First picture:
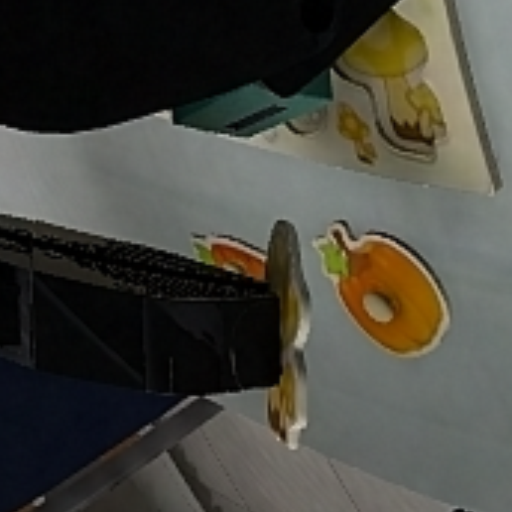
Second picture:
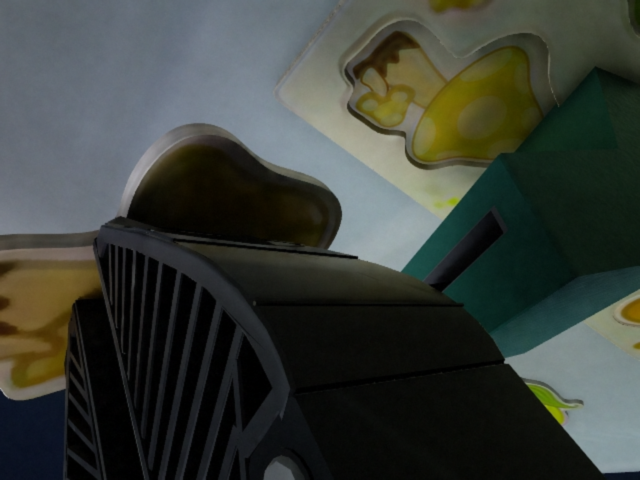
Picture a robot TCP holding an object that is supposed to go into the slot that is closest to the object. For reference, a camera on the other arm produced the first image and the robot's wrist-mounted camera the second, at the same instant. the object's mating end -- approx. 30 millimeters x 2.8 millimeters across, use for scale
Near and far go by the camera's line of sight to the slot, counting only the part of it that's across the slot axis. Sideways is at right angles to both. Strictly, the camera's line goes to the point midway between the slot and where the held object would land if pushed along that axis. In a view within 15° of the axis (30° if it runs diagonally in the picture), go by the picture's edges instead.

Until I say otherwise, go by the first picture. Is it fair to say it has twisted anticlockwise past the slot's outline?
Yes
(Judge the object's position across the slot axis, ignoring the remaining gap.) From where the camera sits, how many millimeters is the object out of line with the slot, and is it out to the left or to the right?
4 mm, to the right
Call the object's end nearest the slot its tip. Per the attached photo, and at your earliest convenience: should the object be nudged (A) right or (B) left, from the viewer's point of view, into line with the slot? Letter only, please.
B
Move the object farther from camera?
No
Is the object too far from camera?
Yes
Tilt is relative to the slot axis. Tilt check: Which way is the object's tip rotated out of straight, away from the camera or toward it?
The tip is rotated 13° away from the camera.
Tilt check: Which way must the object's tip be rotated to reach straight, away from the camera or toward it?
The tip must be rotated 13° toward the camera.
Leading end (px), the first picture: (280, 222)
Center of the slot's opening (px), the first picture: (255, 118)
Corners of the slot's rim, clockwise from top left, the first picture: (223, 127), (272, 104), (289, 108), (239, 130)
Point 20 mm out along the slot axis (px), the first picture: (262, 186)
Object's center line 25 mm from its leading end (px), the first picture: (282, 302)
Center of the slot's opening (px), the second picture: (455, 263)
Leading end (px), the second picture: (338, 214)
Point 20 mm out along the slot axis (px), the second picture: (376, 274)
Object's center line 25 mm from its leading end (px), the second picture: (218, 260)
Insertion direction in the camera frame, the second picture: [0.92, -0.10, 0.37]
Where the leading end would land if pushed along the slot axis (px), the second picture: (456, 204)
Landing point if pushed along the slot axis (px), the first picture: (270, 129)
